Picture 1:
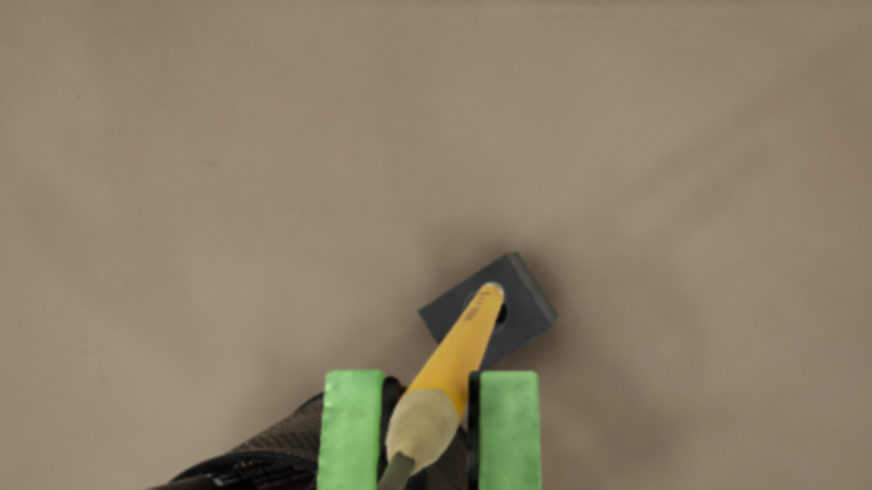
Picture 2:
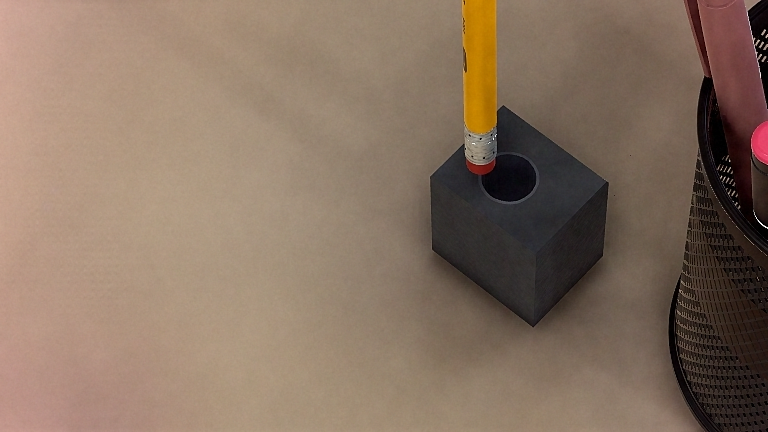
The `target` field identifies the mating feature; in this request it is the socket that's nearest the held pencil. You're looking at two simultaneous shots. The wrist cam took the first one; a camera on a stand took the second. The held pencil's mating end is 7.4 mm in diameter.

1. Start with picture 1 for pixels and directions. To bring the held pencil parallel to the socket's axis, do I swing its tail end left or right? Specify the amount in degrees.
5 degrees left

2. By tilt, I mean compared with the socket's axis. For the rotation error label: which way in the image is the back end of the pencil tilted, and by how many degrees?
Right, 5°

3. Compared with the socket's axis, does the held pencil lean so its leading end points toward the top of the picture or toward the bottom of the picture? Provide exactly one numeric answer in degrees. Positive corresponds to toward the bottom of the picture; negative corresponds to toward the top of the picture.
-1

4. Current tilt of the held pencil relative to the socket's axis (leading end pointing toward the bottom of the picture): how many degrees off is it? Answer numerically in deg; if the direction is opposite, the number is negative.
-1

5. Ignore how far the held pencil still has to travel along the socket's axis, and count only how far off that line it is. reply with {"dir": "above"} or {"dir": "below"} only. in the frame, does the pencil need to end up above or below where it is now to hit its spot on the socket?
{"dir": "below"}
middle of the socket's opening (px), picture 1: (486, 311)
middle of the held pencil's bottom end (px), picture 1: (492, 292)
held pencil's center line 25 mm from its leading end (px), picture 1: (488, 301)
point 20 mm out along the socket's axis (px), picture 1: (475, 318)
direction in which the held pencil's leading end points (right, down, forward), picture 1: [0.11, -0.03, 0.99]
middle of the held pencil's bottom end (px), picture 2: (480, 164)
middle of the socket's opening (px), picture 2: (508, 177)
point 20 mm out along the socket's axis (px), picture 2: (509, 132)
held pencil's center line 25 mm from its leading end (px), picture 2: (480, 98)
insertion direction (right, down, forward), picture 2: [0.03, 0.49, 0.87]
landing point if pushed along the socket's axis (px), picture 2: (480, 174)
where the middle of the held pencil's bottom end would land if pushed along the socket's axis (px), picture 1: (494, 291)
